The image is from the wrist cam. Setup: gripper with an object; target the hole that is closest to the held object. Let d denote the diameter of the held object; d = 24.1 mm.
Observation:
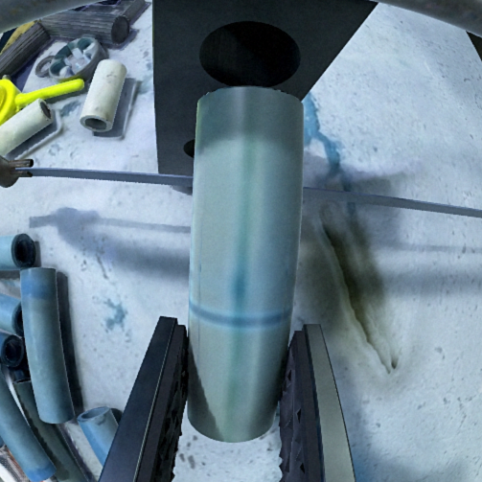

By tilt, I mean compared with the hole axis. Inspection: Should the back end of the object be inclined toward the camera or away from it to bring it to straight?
The back end should be inclined 15° toward the camera.
